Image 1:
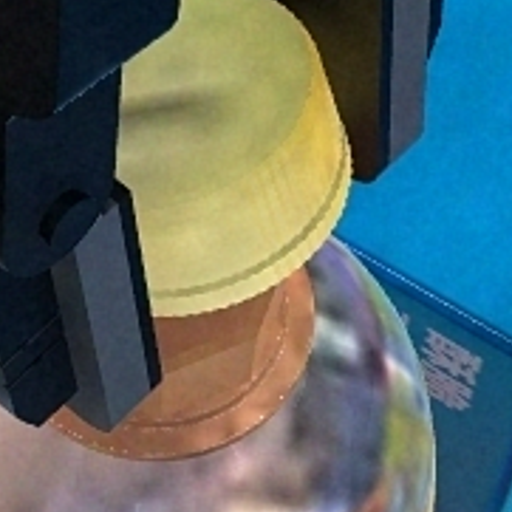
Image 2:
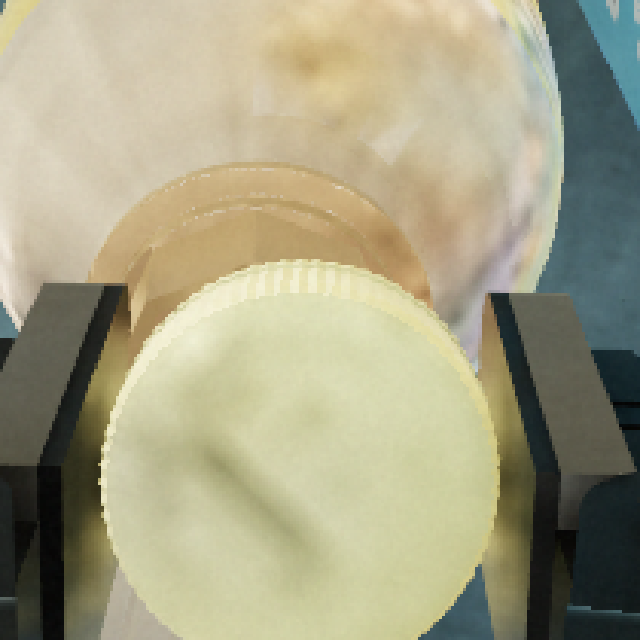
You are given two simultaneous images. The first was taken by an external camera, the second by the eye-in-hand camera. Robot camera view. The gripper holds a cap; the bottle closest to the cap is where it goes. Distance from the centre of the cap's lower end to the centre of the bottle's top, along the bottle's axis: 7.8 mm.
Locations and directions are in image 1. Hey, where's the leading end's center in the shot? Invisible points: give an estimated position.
[191, 189]

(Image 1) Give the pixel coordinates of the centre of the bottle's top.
[159, 254]

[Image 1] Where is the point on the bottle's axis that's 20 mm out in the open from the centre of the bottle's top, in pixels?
[166, 151]

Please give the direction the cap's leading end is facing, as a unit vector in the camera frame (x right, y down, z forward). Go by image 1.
[0.17, 0.62, 0.76]

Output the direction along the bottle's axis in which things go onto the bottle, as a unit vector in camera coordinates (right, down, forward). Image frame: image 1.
[-0.10, 0.45, 0.89]

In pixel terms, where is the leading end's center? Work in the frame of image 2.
[302, 446]

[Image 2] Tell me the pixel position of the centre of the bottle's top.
[255, 396]

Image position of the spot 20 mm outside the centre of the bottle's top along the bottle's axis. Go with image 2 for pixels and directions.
[251, 532]

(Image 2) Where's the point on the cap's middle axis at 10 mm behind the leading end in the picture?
[302, 474]

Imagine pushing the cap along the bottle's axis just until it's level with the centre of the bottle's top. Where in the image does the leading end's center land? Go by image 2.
[301, 396]

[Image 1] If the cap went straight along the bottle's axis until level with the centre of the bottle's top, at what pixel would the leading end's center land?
[187, 228]

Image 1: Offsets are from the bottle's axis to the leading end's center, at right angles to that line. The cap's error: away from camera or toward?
Away from the camera.

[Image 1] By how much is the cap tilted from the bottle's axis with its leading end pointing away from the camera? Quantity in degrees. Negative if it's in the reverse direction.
-12

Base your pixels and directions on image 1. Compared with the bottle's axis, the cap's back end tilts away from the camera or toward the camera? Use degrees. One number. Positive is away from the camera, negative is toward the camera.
12

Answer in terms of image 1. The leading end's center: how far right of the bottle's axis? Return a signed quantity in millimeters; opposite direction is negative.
2.5
